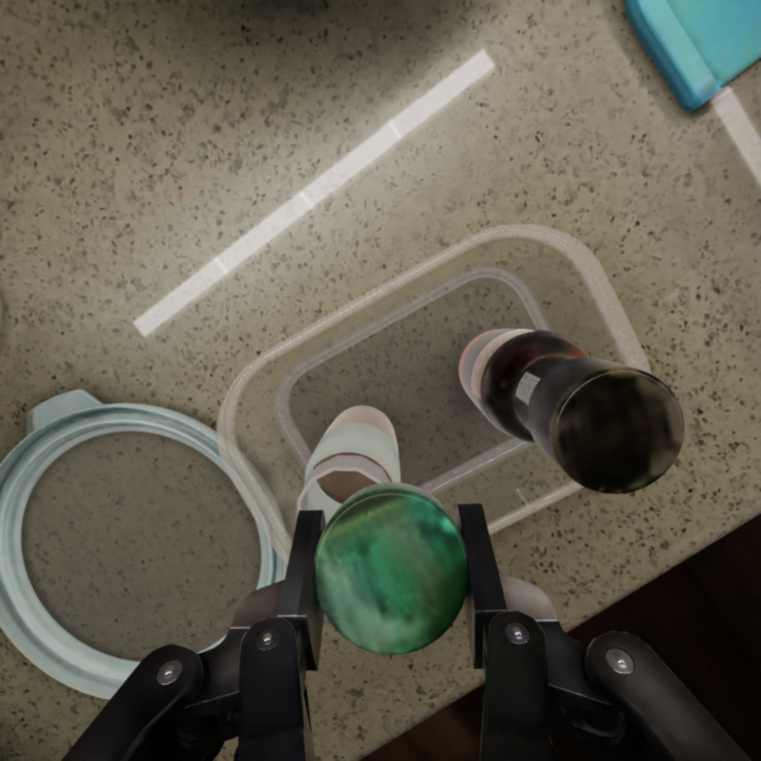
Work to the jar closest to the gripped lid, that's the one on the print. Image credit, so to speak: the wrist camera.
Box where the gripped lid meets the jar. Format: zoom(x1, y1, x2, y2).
zoom(240, 400, 570, 730)
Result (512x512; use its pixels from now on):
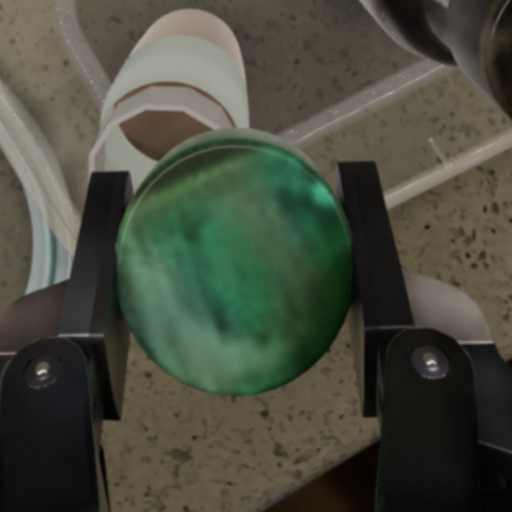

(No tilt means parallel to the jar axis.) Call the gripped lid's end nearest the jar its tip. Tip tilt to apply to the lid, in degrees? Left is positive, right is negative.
+2.5°

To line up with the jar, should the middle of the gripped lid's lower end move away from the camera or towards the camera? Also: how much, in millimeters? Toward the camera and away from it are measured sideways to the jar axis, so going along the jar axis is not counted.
Away, 4 mm

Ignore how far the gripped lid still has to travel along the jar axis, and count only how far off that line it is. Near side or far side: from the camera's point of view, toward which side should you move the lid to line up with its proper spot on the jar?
Far side

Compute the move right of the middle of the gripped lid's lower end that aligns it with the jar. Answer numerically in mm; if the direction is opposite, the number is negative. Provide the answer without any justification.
-17

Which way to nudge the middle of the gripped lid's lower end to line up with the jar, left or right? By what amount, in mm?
Left, 17 mm

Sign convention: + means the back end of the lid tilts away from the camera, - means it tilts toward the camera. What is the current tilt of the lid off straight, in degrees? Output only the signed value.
-14.7

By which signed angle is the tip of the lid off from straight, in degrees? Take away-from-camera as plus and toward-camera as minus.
+14.7°

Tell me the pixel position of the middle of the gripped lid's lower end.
(235, 240)

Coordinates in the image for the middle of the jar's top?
(163, 177)

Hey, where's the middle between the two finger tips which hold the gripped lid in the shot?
(235, 196)

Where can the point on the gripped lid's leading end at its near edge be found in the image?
(251, 128)

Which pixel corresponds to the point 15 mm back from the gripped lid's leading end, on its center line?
(234, 261)

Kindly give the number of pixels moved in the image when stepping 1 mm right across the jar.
4.3

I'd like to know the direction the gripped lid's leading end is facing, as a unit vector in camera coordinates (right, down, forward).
[0.04, 0.12, 0.99]

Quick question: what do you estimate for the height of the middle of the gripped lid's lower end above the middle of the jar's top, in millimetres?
33 mm

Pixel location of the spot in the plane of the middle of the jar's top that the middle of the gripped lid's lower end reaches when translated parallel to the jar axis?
(236, 169)

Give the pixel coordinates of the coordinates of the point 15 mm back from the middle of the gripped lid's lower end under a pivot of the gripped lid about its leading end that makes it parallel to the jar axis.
(235, 284)
